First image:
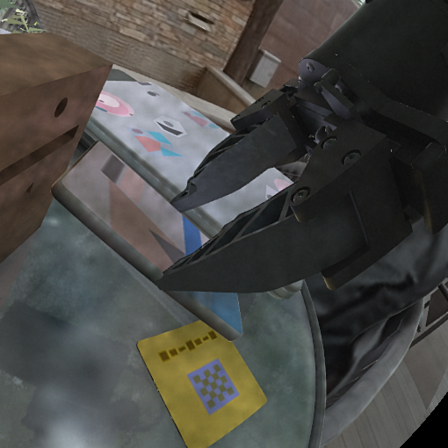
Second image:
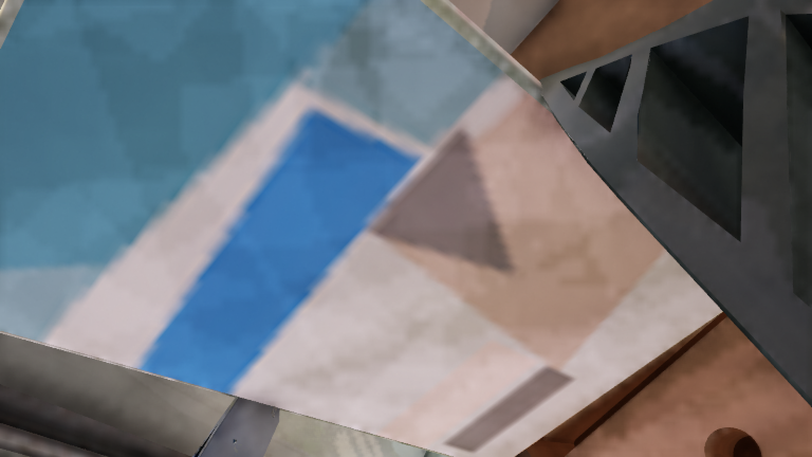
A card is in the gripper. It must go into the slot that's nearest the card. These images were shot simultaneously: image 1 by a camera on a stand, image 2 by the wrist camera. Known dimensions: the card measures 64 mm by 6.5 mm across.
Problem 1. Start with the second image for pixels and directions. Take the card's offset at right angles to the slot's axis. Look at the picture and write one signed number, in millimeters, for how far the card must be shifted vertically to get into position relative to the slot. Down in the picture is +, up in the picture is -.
-6.2 mm

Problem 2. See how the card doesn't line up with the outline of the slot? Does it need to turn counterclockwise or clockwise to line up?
counterclockwise

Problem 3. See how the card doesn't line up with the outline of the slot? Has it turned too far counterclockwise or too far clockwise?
clockwise

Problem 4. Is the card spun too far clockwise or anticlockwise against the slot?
clockwise

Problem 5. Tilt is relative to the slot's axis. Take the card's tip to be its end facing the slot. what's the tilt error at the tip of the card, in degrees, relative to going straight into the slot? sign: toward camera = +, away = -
+14.9°

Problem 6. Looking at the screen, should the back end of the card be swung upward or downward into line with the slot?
downward

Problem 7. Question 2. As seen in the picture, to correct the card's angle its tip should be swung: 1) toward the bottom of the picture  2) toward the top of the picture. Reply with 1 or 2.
2
